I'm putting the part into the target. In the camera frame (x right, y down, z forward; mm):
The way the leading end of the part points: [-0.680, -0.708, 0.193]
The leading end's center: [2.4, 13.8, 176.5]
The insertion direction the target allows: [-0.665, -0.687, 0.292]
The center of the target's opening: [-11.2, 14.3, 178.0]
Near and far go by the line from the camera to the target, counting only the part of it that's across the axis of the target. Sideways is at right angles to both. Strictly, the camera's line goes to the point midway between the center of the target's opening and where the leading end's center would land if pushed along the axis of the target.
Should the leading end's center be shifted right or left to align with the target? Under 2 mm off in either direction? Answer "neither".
left
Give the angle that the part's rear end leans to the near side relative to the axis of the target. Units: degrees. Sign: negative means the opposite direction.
-6
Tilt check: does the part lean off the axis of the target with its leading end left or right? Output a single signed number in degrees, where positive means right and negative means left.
0
